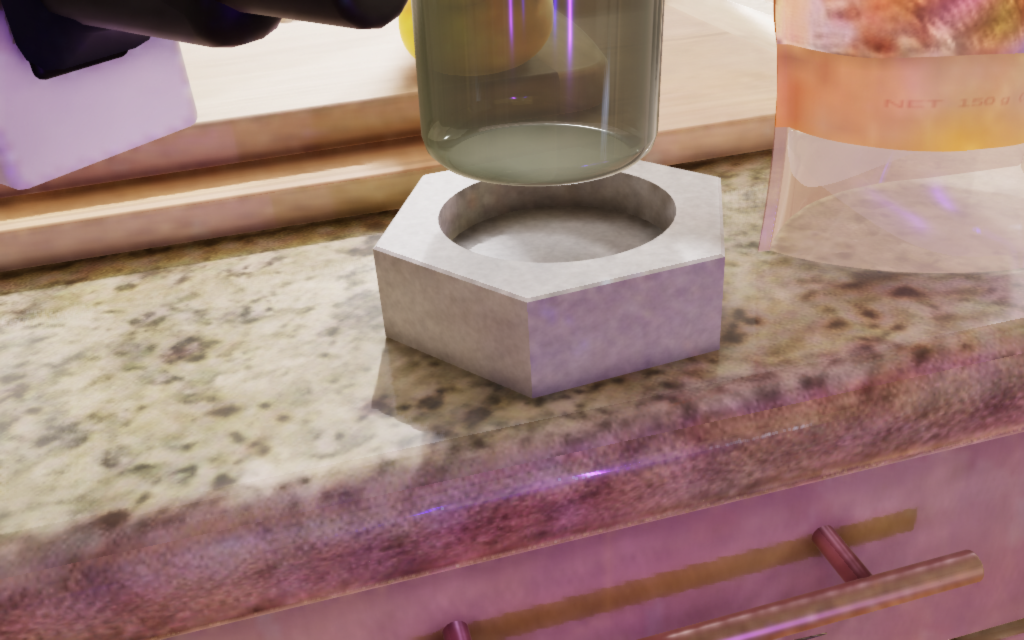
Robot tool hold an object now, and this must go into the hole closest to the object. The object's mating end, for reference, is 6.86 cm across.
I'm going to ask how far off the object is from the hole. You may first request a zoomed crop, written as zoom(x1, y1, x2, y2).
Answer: zoom(290, 0, 790, 500)
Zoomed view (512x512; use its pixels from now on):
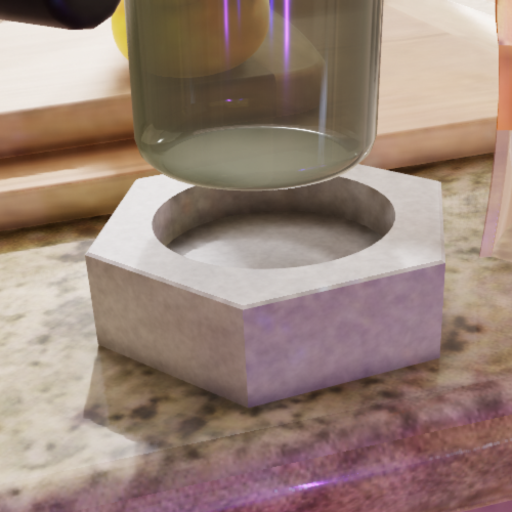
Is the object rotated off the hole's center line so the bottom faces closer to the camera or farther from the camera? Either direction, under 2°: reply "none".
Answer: none
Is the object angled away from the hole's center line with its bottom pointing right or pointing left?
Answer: left
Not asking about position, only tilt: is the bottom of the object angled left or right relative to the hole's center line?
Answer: left
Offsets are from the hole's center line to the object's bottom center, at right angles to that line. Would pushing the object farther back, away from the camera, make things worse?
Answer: Yes
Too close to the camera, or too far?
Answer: Too far.
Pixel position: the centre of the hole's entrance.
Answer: (272, 214)
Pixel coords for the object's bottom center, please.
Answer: (255, 156)
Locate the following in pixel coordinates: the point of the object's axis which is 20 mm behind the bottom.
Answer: (254, 87)
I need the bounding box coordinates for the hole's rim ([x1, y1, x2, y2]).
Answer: [151, 171, 395, 268]
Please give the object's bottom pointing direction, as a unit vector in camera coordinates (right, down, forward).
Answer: [0.03, 0.87, 0.48]
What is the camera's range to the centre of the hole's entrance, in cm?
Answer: 28.2 cm
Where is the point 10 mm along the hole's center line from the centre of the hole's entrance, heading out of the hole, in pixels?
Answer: (271, 182)
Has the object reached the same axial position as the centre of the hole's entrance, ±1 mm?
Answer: no
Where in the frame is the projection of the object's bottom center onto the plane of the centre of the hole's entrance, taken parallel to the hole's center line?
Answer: (258, 210)
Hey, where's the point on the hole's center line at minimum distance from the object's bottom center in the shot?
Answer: (270, 160)
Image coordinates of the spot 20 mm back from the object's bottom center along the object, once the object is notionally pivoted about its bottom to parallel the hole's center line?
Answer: (252, 87)
